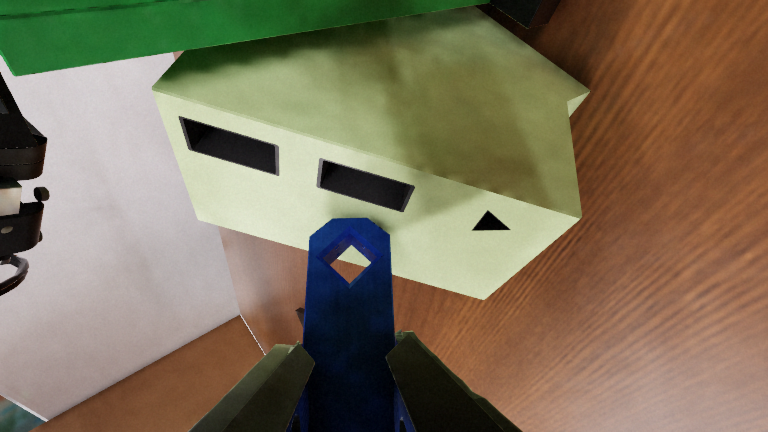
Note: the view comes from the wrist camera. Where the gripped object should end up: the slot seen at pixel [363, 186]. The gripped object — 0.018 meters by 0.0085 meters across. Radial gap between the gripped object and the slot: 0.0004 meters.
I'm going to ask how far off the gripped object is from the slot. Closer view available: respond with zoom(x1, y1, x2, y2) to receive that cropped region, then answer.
zoom(70, 42, 460, 432)
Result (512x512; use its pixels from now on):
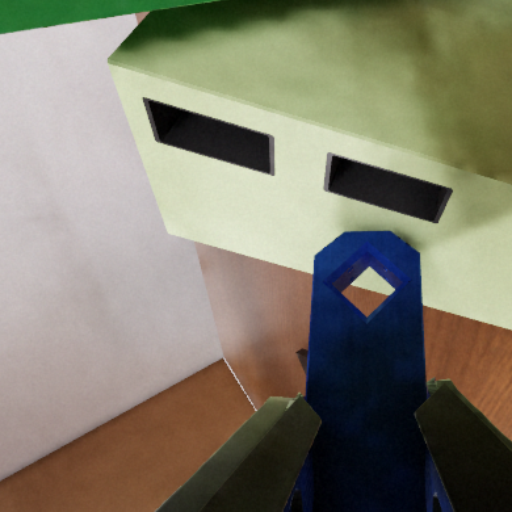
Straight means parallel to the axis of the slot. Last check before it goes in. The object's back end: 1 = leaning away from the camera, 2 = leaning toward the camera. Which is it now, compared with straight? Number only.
1
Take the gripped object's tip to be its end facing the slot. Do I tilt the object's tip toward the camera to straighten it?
No.
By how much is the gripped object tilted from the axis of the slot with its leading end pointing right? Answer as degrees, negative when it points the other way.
-14
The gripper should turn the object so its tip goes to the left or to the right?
So the tip goes to the right.
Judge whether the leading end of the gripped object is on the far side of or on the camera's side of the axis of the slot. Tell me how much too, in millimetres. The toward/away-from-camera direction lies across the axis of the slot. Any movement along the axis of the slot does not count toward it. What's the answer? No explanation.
Far side, 13.0 mm
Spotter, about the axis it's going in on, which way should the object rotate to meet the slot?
Clockwise
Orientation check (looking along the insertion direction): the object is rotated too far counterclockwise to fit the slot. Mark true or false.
True
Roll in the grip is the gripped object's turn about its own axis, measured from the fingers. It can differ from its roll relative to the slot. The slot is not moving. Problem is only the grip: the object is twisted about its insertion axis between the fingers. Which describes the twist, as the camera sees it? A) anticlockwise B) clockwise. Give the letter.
A
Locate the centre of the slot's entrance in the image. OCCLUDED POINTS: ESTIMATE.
[385, 189]
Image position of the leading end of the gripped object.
[368, 241]
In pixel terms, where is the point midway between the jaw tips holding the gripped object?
[369, 416]
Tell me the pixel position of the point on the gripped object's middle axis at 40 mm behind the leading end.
[367, 489]
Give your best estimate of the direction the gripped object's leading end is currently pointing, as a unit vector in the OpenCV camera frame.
[-0.04, -0.88, 0.48]
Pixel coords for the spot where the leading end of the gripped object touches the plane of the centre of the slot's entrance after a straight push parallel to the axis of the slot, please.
[371, 231]
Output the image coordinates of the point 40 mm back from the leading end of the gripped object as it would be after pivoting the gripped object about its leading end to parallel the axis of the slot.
[297, 480]
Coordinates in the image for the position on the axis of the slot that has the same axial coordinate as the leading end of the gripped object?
[382, 200]
